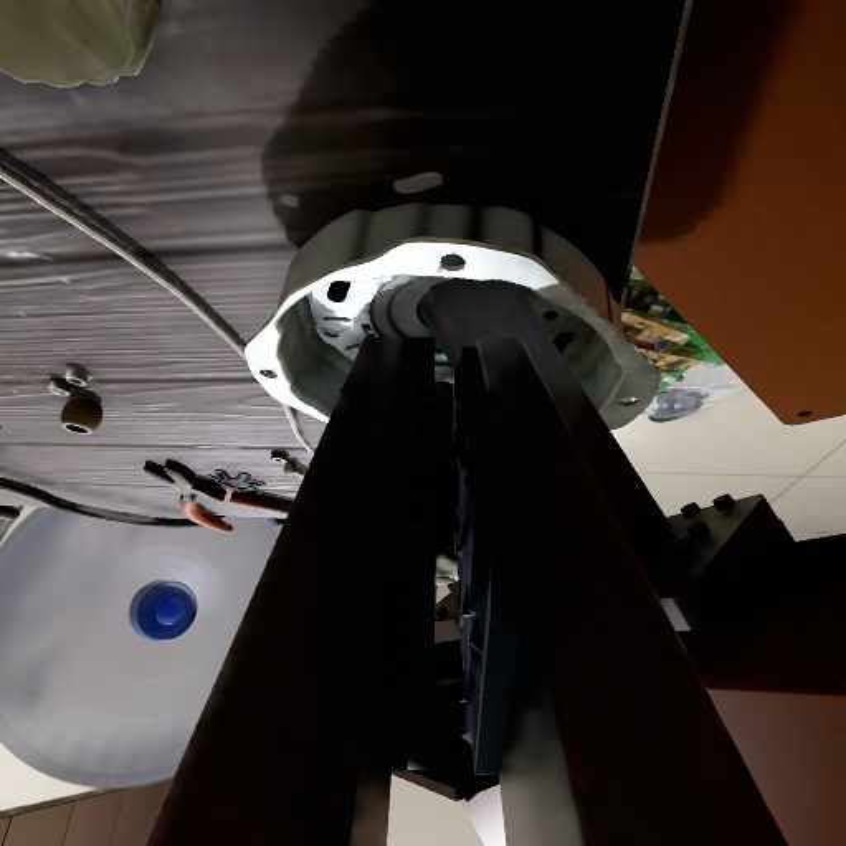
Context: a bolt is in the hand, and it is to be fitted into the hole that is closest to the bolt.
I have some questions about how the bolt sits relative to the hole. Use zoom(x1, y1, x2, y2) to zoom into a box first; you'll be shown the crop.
zoom(140, 150, 610, 620)
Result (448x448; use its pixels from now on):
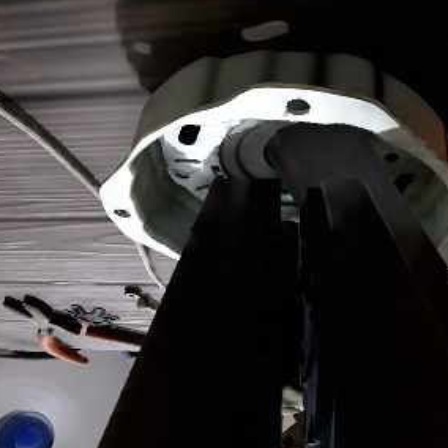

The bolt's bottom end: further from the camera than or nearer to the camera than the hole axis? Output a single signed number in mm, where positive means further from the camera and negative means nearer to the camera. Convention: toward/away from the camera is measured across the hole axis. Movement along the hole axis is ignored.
-2

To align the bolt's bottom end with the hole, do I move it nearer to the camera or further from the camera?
Further

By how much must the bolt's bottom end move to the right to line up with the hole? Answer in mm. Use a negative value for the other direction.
0

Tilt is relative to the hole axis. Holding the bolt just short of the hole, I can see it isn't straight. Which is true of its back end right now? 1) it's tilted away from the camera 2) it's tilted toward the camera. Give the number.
2

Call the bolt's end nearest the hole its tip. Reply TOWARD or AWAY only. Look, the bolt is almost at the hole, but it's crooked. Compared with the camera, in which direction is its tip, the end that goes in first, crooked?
AWAY

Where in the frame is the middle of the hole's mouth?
[298, 107]

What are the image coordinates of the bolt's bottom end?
[286, 224]

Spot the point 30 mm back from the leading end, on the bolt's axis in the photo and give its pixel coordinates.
[286, 409]

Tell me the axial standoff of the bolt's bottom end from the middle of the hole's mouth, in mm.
26 mm

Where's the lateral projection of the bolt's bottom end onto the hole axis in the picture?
[287, 230]

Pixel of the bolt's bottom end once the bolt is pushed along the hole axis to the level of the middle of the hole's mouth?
[297, 100]

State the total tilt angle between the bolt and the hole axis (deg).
6 degrees
